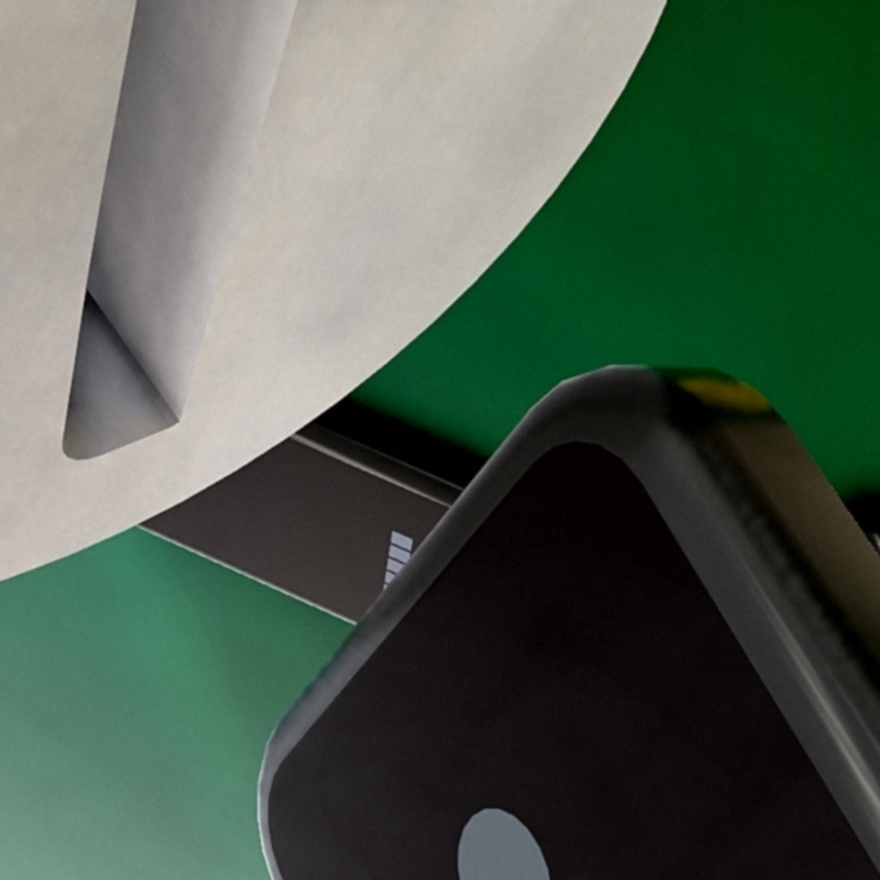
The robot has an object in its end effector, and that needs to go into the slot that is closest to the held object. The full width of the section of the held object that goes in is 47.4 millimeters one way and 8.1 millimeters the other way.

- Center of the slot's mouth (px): (173, 207)
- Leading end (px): (424, 568)
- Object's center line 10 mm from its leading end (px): (500, 716)
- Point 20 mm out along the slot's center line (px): (376, 481)
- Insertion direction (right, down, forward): [-0.59, -0.76, 0.28]
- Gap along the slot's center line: 22.4 mm
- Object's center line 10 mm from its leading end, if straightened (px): (526, 706)
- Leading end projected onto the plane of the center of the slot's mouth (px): (220, 290)

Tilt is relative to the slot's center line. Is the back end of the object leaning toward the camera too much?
Yes

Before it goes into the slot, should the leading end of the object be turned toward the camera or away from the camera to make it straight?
toward

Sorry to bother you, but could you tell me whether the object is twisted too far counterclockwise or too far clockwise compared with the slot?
Clockwise

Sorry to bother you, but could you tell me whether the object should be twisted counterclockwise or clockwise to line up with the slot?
Counterclockwise

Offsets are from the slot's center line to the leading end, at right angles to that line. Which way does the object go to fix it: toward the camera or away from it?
Toward the camera, 11.0 mm.

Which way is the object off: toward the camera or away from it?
Away from the camera, 11.0 mm.

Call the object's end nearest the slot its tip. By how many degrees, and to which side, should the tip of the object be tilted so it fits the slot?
8° to the left
